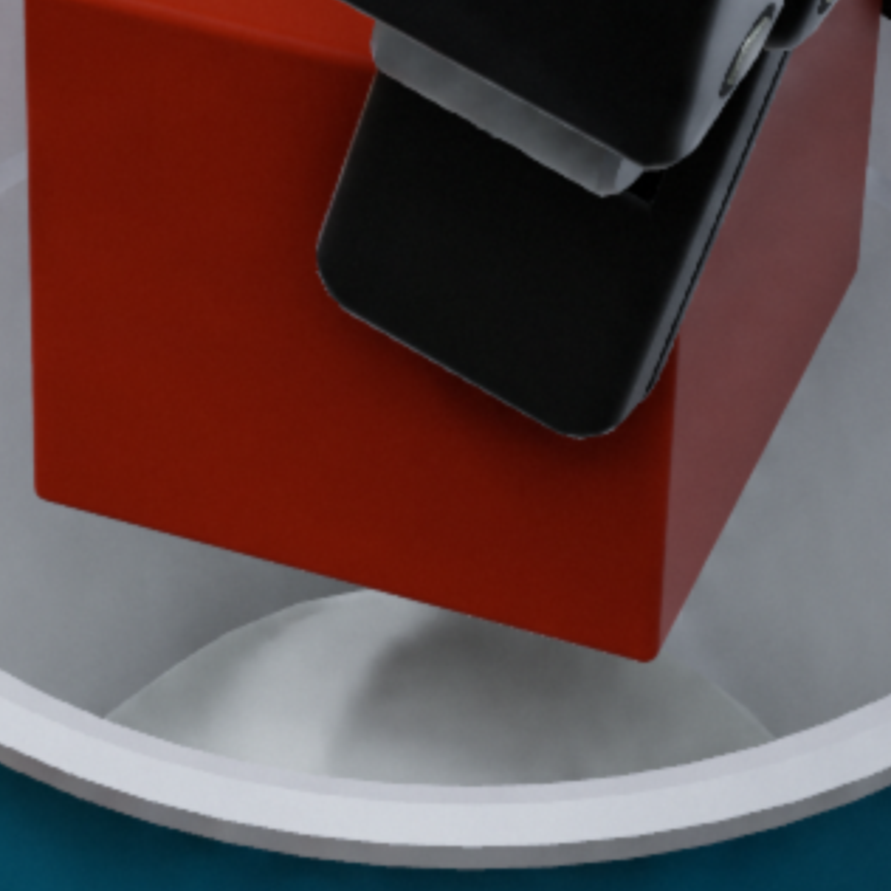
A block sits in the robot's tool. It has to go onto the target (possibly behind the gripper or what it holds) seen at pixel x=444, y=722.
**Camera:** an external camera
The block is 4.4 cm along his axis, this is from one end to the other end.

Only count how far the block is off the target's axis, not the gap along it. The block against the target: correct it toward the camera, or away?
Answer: toward the camera
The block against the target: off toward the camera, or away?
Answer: away
